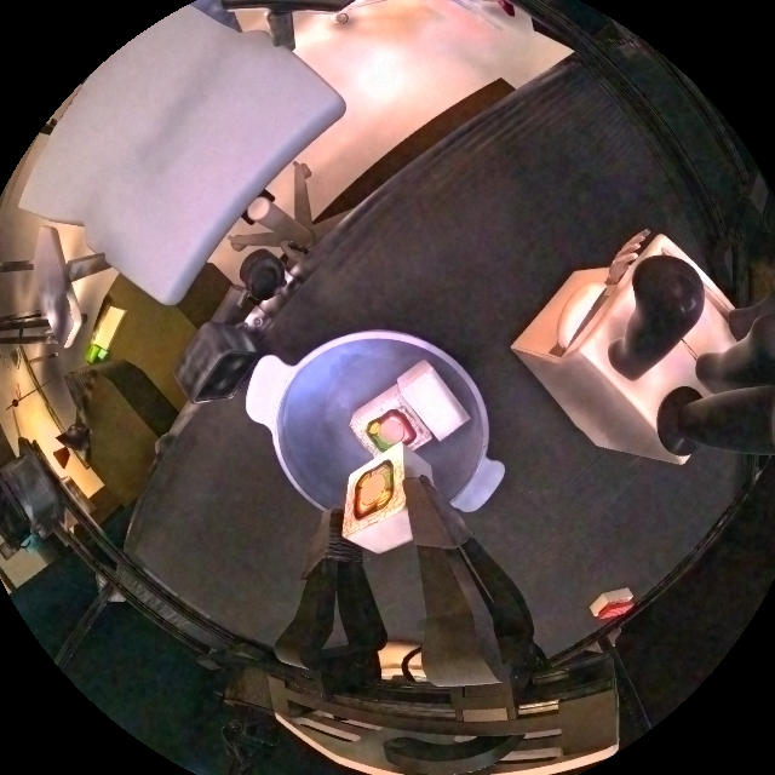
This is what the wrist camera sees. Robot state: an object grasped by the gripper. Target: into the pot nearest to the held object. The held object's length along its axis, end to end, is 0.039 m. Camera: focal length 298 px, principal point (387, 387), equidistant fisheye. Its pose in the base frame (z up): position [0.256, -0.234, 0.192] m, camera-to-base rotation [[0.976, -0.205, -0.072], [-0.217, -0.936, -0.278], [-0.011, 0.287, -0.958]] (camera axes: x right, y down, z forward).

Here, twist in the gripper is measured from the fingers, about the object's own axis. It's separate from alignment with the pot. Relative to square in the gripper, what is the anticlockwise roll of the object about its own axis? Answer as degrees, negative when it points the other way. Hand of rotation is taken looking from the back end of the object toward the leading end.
+5
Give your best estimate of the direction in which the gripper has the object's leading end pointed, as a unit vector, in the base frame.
[0.05, 0.25, -0.97]
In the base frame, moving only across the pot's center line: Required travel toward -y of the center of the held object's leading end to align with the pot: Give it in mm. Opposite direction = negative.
-9
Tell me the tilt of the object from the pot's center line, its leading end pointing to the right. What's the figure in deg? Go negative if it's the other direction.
-1
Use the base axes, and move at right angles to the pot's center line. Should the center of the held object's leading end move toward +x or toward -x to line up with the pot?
-x
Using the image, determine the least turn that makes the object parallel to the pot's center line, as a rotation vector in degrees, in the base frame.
[-15, 3, 0]
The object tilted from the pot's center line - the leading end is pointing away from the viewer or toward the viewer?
toward
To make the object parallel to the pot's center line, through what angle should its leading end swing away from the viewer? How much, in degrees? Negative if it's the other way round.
+15
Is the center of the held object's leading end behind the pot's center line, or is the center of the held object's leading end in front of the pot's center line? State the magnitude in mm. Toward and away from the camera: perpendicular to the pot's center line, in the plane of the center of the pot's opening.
8 mm behind
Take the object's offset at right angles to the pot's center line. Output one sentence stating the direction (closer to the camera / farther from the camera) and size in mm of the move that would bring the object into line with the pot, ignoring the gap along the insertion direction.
Move it 8 mm closer to the camera.
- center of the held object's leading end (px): (389, 469)
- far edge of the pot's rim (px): (376, 524)
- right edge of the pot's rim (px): (483, 448)
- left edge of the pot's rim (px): (277, 439)
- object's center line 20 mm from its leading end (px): (389, 500)
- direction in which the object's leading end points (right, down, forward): [0.00, -0.52, 0.85]
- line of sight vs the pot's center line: 28°
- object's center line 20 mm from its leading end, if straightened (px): (388, 492)
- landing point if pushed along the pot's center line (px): (389, 459)
